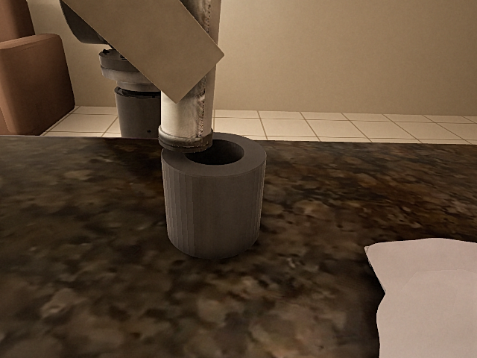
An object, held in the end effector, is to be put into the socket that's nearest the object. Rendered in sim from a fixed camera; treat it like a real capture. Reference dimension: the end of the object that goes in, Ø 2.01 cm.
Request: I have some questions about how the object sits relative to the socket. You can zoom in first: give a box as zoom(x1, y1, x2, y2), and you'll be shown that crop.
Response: zoom(50, 30, 320, 300)
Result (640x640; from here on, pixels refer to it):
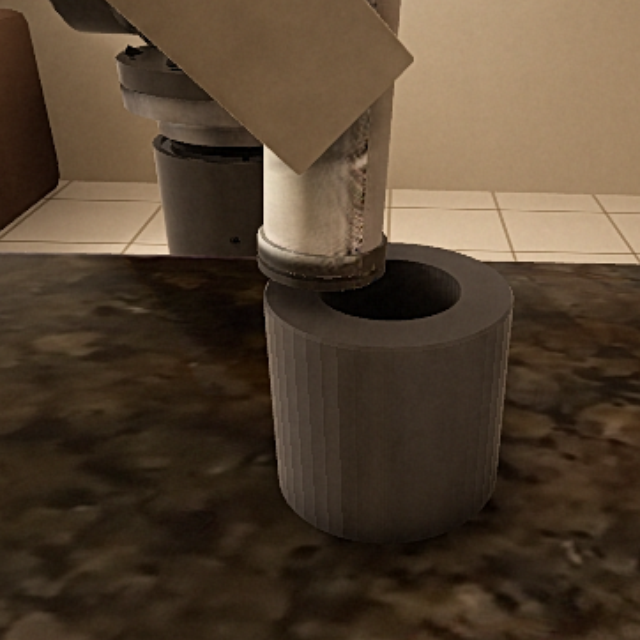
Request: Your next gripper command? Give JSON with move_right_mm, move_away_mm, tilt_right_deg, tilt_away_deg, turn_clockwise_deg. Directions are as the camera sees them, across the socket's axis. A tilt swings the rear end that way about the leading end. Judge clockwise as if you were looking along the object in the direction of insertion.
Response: {"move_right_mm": 10.7, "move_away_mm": -2.7, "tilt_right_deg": -4, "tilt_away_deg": -1, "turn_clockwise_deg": 0}
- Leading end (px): [322, 267]
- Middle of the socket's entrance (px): [390, 287]
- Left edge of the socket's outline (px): [316, 288]
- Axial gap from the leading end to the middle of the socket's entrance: 2.4 mm
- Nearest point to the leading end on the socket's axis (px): [390, 273]
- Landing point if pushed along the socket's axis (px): [323, 281]
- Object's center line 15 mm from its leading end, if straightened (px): [318, 175]
